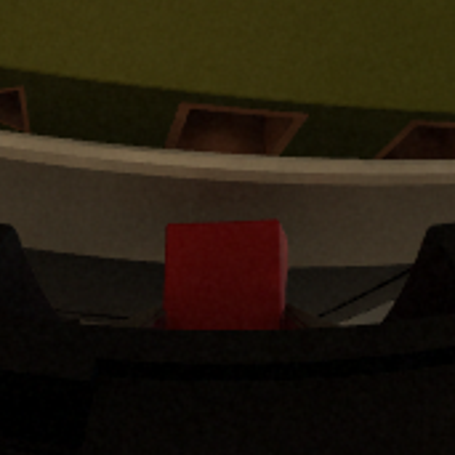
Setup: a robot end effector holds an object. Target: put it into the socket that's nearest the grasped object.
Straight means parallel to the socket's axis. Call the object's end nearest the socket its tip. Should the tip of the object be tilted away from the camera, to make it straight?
Yes

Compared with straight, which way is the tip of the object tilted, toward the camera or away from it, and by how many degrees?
Toward the camera, 4°

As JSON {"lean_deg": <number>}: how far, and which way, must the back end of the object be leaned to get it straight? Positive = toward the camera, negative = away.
{"lean_deg": 4}

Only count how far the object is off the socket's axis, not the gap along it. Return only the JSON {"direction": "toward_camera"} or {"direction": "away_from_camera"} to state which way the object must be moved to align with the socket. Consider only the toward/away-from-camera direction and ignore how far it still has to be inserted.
{"direction": "away_from_camera"}

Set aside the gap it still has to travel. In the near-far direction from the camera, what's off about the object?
It's too near the camera.

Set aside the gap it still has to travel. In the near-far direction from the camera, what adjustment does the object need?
Move it farther from the camera.
